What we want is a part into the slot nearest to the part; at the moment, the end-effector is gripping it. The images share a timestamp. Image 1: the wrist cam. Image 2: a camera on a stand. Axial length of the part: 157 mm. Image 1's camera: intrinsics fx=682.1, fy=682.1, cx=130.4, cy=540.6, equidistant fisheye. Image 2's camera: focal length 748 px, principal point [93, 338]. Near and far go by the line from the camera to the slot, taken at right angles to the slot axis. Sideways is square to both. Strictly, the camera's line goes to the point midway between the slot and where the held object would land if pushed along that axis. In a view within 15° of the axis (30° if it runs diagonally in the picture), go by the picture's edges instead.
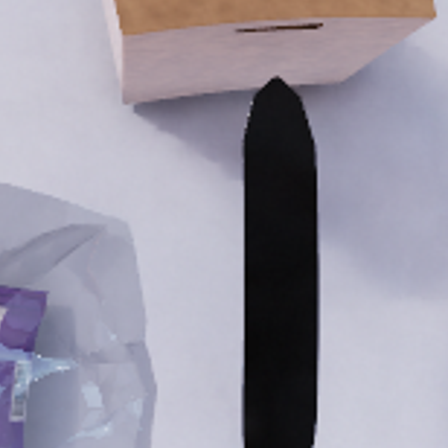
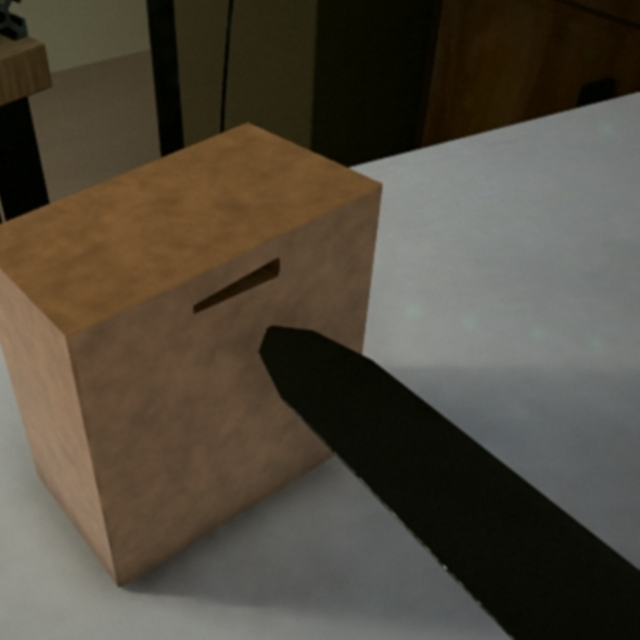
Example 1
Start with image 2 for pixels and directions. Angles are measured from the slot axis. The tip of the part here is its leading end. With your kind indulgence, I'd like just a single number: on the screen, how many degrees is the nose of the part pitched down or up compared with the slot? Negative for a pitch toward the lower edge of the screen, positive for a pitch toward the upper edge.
+4.7°
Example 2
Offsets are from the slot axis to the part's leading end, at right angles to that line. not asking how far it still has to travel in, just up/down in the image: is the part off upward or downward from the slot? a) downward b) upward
a
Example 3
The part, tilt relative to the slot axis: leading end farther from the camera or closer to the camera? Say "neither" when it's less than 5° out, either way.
farther
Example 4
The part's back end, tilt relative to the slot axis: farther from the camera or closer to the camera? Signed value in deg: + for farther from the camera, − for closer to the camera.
-8.8
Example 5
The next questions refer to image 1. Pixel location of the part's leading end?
[276, 76]
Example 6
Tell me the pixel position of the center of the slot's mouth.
[277, 29]
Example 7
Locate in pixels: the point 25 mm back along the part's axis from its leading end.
[279, 184]
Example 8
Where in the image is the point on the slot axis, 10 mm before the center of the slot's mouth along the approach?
[286, 70]
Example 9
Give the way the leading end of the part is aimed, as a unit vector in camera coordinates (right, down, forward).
[-0.02, -0.93, -0.36]
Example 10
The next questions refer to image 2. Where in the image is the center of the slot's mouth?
[237, 290]
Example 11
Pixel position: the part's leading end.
[269, 327]
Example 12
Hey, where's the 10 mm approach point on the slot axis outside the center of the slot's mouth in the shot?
[275, 317]
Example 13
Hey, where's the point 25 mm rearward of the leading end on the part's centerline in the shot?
[366, 415]
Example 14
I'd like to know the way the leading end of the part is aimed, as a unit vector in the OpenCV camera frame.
[-0.35, -0.51, 0.79]
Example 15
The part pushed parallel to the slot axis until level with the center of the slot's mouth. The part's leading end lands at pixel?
[227, 296]
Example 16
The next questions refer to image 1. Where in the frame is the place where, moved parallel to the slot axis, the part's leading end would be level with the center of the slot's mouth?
[267, 30]
